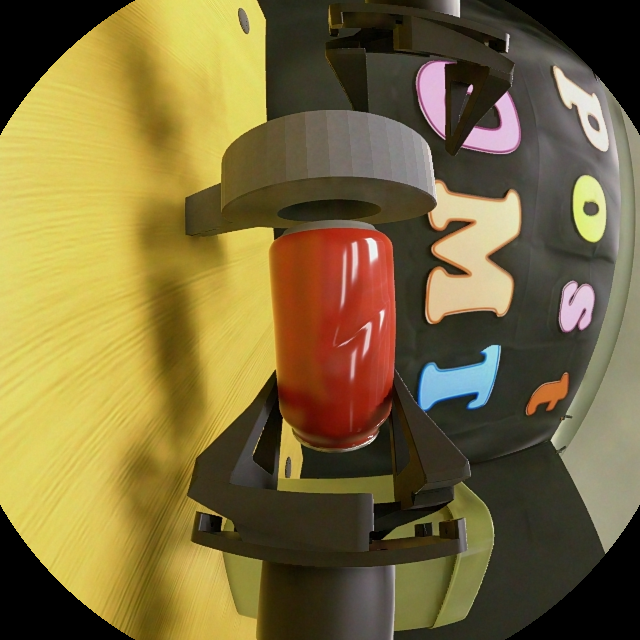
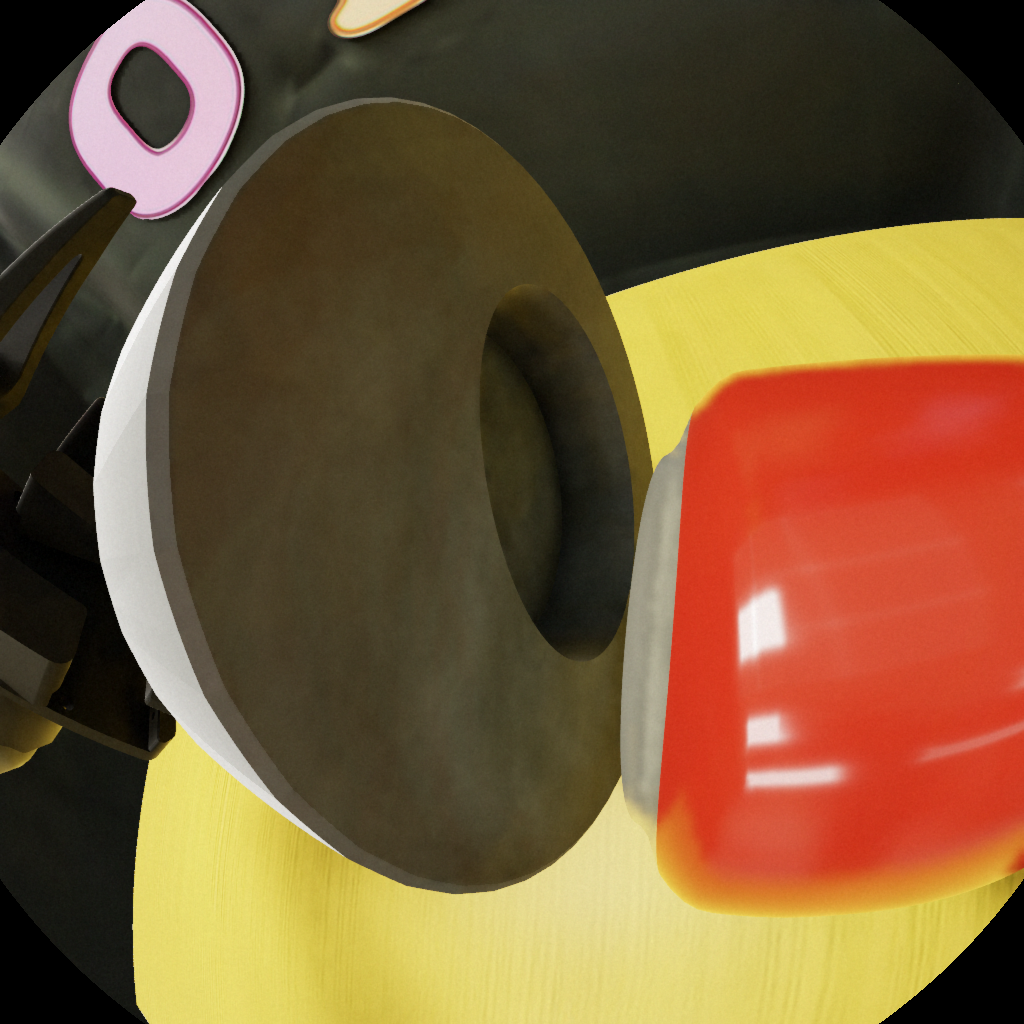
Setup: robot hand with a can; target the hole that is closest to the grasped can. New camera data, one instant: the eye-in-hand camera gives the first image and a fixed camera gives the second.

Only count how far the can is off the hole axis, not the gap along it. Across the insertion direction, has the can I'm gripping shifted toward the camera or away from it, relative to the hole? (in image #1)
It has shifted toward the camera.
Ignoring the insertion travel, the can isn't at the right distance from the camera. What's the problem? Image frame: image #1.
It's too close to the camera.
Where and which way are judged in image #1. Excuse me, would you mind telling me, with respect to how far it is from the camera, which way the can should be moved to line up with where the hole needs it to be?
Farther from the camera
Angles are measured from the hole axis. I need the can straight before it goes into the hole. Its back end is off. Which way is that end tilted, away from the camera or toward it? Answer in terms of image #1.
Toward the camera.
